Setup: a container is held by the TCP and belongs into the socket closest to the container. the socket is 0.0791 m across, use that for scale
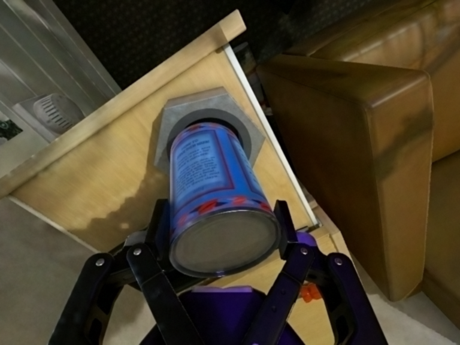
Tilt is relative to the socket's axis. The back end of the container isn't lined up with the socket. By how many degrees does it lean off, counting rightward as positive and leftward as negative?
+3°
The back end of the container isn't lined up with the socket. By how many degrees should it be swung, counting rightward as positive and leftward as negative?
-3°
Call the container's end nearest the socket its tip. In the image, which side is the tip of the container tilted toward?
Left
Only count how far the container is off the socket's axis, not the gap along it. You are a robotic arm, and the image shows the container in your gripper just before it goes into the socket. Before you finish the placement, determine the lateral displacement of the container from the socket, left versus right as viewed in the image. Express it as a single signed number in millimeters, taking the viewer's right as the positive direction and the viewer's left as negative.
-5 mm
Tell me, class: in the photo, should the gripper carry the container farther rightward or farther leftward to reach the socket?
It should carry it farther rightward.
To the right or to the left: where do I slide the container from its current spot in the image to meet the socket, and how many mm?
To the right, 5 mm
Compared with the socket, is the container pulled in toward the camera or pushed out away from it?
Pulled in
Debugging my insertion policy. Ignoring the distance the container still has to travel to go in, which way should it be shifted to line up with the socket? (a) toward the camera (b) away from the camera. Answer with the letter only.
b
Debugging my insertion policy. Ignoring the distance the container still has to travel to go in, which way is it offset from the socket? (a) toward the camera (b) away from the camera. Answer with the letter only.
a
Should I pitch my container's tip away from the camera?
Yes.
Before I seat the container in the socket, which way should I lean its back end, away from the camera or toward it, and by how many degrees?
Toward the camera, by 8 degrees.
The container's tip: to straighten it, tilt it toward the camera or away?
Away, by 8°.
